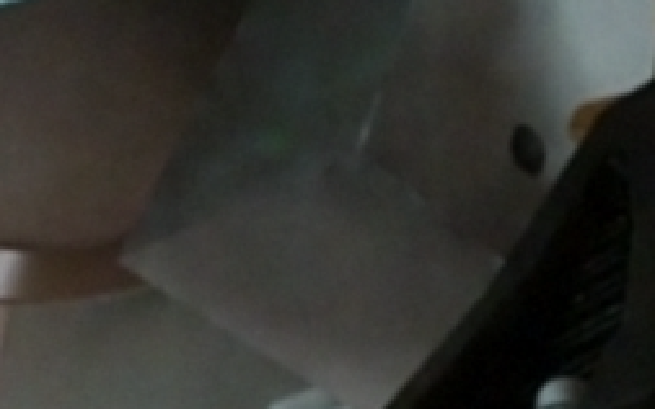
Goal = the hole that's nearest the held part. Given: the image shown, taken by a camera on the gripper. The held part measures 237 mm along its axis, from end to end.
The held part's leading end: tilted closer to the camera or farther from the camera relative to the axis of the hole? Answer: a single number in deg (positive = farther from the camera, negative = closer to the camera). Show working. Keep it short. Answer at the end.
If it were straight, the held part would be seen about 54° from end-on
It's seen about 40° from end-on
Its back end leans 54 - 40 = 14° closer to the camera, so its leading end points farther from the camera
=> +14
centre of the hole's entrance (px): (528, 150)
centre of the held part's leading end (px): (583, 129)
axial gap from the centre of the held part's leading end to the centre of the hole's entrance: 12.0 mm
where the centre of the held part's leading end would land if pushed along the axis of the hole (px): (527, 151)
